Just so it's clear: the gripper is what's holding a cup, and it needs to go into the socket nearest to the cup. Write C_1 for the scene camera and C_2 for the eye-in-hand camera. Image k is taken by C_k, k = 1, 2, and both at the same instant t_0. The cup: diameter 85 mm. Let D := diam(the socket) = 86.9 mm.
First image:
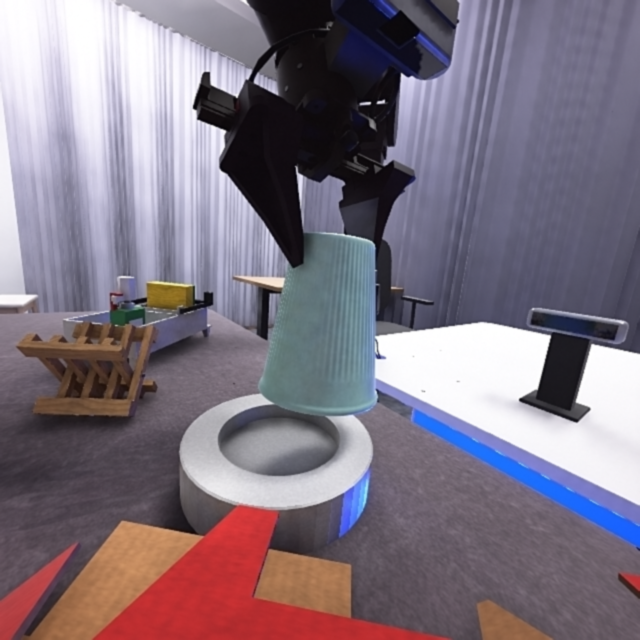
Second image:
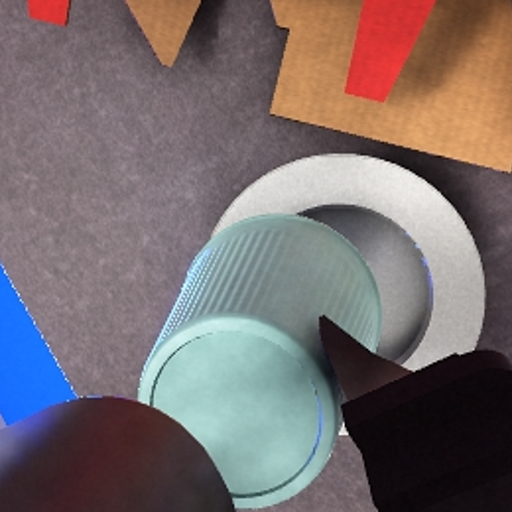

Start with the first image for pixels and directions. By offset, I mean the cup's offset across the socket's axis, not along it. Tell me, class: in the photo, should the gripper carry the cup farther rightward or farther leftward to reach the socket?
It should carry it farther leftward.
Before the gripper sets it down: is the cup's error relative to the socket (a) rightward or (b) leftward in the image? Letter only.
a
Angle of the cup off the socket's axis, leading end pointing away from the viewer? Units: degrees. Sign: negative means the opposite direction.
-4
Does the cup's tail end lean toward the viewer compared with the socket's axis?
No
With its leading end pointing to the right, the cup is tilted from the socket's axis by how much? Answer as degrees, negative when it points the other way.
-2
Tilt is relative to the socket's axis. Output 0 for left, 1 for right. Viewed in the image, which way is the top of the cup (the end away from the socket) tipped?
1
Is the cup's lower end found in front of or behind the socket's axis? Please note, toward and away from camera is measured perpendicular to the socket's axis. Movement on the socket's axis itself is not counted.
Behind
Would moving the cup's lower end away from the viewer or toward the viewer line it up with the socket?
Toward
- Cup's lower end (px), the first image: (317, 389)
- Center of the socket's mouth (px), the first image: (280, 433)
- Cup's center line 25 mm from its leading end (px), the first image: (321, 356)
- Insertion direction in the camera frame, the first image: [-0.08, 0.98, 0.20]
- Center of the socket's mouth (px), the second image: (338, 296)
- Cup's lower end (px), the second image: (279, 312)
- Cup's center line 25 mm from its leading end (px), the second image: (272, 329)
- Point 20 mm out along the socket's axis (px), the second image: (338, 303)
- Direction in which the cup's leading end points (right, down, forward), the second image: [0.16, -0.13, 0.98]
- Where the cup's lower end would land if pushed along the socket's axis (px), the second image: (285, 299)
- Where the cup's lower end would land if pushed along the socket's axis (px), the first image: (314, 431)
